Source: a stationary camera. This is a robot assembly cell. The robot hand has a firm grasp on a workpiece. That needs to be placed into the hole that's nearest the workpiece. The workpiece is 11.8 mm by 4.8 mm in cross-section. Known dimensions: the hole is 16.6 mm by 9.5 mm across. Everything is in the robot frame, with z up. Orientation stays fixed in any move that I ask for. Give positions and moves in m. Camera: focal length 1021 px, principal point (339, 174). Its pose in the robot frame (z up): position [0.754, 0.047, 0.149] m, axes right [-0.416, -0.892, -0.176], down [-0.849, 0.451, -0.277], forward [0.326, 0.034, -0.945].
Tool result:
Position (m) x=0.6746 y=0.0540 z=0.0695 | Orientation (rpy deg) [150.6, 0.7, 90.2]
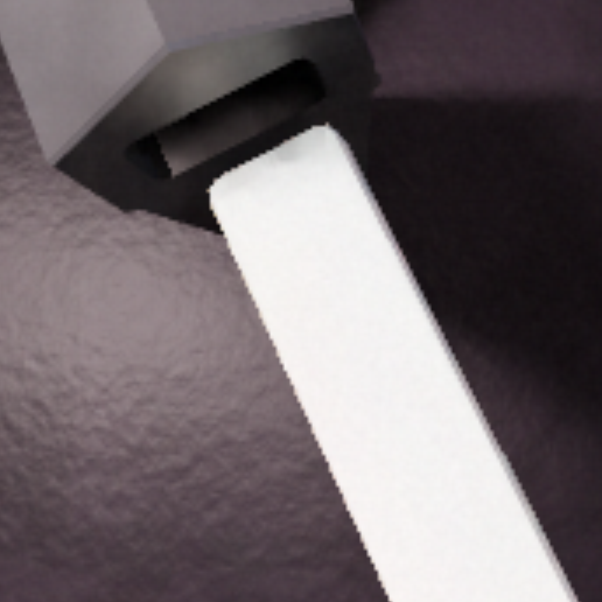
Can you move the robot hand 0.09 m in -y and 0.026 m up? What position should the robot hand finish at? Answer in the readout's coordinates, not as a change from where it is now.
x=0.6746 y=-0.0360 z=0.0955
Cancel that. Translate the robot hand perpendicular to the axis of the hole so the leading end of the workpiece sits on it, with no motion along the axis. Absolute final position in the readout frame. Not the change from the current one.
x=0.6746 y=0.0556 z=0.0722
